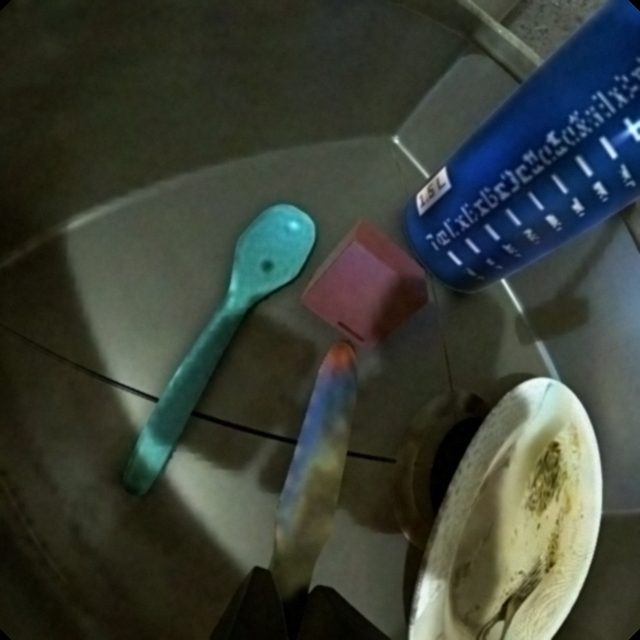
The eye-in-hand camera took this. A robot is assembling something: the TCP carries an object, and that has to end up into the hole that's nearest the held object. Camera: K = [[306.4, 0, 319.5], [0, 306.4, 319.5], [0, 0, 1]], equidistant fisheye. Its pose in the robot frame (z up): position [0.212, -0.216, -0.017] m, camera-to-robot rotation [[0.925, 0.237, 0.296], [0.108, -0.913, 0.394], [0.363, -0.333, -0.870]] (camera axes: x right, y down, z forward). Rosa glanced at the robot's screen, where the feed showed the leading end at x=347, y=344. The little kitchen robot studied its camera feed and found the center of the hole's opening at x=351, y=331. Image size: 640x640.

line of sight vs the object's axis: 40°
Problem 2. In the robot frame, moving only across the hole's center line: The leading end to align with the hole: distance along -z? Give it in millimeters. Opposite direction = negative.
2
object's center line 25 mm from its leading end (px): x=337, y=386
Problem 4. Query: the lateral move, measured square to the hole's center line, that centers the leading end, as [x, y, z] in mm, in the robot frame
[1.0, -1.5, -2.2]
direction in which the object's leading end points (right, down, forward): [0.21, -0.57, 0.79]
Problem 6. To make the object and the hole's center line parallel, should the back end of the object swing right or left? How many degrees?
left, 1°
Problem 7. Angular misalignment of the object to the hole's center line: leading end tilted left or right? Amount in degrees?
left, 1°
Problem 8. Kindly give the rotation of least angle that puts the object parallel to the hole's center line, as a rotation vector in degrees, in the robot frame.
[0, 0, -1]
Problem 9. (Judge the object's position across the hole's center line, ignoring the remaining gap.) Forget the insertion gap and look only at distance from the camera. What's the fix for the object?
Move it away from the camera.
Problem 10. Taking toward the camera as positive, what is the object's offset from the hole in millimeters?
3 mm
